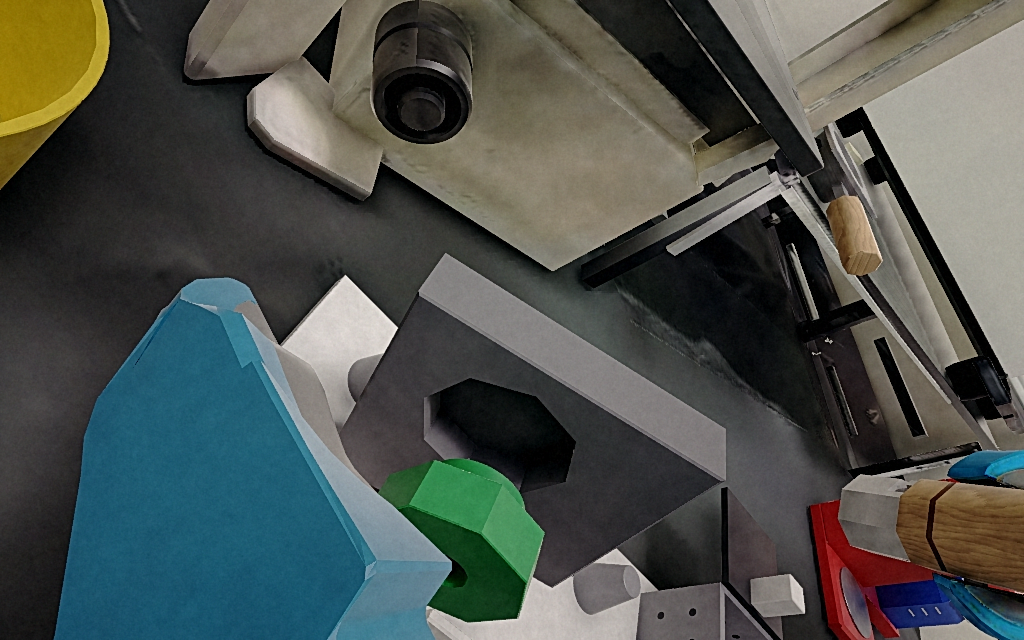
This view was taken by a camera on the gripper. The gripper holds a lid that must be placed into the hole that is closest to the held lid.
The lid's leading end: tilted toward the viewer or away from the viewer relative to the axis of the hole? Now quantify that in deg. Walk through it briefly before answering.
Leading end at [476, 494]
10 mm back along its center line: [461, 524]
If it were straight, that would be at [463, 526]
The difference has a component of 0.5 px toward the viewer
At about 2.03 px/mm, that's 0.5 / 2.03 = 0.2 mm
Its back end leans asin(0.2 / 10) = 1° that way, so its leading end points away from the viewer
So: 1° away
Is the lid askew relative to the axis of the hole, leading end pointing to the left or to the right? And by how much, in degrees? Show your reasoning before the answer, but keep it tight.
Leading end at [476, 494]
10 mm back along its center line: [461, 524]
If it were straight, that would be at [463, 526]
The difference has a component of 2.4 px to the left
At about 3.87 px/mm, that's 2.4 / 3.87 = 0.6 mm
Its back end leans asin(0.6 / 10) = 3° that way, so its leading end points to the right
So: 3° right
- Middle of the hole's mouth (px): [495, 440]
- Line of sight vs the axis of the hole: 52°
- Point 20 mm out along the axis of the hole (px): [474, 495]
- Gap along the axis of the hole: 19.8 mm
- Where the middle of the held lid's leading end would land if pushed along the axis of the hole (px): [497, 440]
